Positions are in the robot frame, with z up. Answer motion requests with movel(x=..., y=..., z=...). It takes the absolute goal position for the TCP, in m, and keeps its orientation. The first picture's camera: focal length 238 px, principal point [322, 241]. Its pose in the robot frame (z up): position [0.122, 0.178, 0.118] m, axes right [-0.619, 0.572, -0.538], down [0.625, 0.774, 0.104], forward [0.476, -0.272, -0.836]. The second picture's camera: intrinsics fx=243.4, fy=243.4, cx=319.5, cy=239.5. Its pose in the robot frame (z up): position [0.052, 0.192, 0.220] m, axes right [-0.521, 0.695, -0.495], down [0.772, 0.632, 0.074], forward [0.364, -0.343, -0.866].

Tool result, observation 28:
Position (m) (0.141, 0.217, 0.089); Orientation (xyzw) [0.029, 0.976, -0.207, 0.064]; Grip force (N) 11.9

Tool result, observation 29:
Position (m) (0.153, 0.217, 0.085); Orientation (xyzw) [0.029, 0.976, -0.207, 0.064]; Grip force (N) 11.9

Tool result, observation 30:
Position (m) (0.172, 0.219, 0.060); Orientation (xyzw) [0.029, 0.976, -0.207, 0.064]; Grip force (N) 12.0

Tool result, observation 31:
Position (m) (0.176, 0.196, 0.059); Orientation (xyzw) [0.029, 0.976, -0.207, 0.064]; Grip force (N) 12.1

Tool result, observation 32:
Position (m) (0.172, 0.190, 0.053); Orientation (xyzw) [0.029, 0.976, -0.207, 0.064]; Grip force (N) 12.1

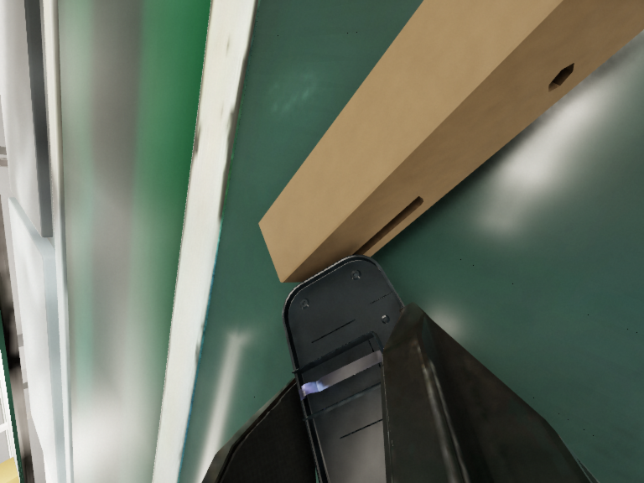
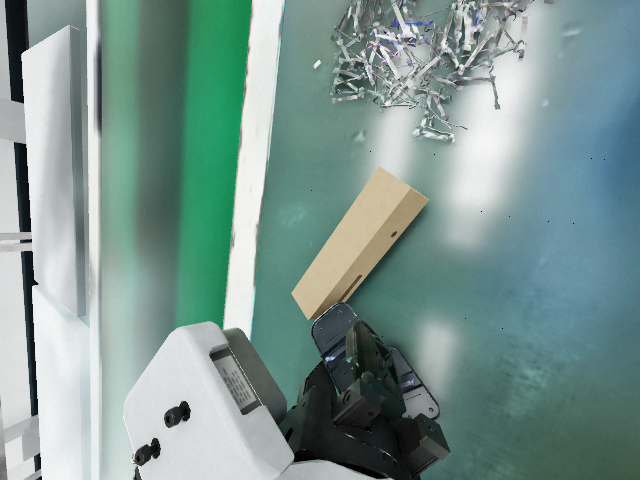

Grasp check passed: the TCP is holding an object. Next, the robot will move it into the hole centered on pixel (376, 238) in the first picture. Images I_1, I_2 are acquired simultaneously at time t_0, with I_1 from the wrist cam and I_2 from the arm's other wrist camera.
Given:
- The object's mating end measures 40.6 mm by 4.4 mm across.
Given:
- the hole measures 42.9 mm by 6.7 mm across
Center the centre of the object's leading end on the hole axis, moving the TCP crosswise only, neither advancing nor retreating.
movel(x=0.151, y=0.193, z=0.041)

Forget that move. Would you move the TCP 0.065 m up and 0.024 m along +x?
movel(x=0.196, y=0.190, z=0.118)
